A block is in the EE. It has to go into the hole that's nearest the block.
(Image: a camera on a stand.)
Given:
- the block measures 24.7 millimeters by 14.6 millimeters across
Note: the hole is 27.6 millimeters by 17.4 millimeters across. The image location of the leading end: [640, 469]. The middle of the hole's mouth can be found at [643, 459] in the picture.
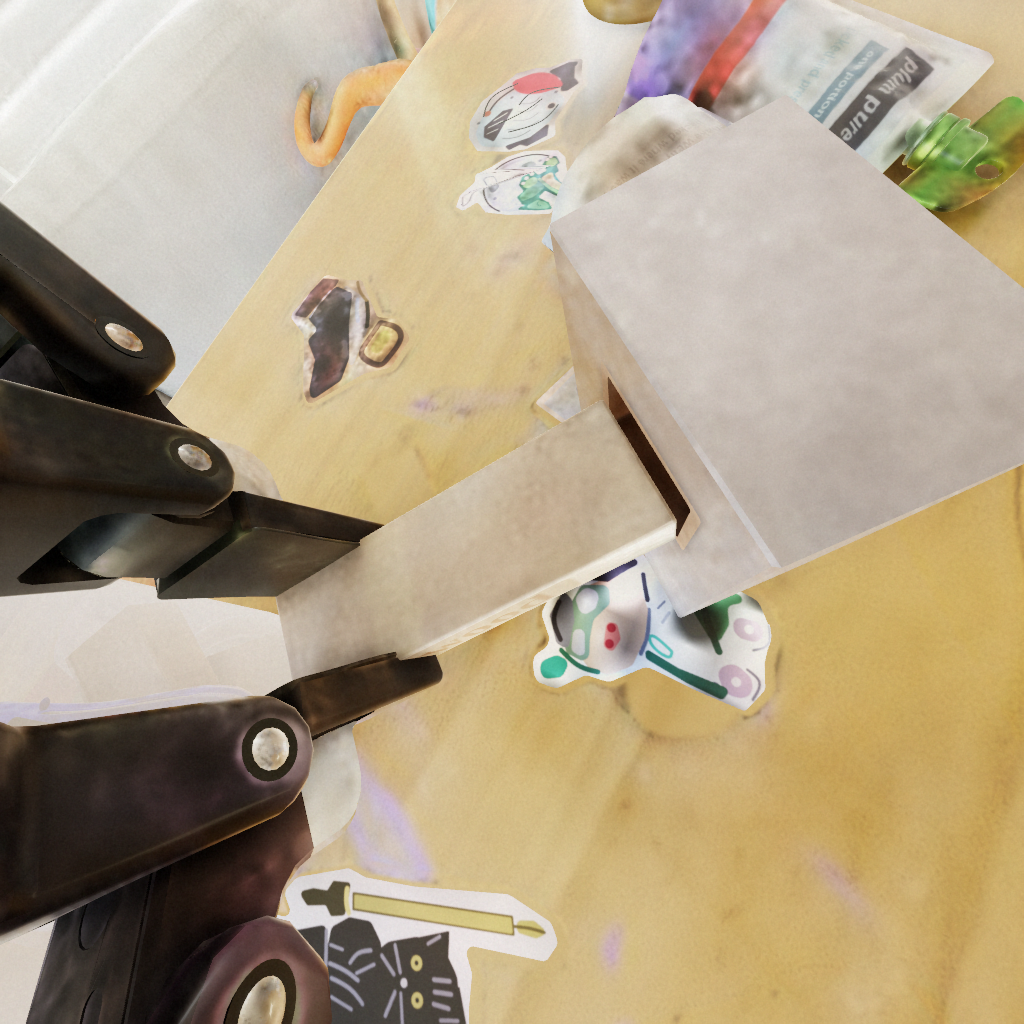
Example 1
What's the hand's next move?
Swing the block's tail end 3° up in the image and 6° toward the camera, pivoting on its leading end. Move the block 1.4 mm up in the image and 2.0 mm away from the camera. Then slide it straight in.
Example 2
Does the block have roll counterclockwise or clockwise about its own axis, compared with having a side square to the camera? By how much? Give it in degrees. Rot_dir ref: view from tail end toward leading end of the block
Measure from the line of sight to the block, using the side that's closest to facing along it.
Counterclockwise, 18°
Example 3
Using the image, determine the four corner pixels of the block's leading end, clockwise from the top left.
[602, 396], [678, 521], [677, 538], [613, 431]
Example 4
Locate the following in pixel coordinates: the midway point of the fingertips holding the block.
[379, 616]
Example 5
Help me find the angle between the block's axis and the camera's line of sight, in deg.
84°
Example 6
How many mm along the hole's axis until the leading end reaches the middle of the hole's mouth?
1.6 mm
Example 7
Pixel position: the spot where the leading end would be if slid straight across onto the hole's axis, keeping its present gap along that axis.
[635, 463]
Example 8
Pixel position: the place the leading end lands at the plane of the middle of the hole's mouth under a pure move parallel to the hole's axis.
[649, 465]
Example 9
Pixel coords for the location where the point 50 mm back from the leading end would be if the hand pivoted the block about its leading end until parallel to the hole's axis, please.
[393, 587]
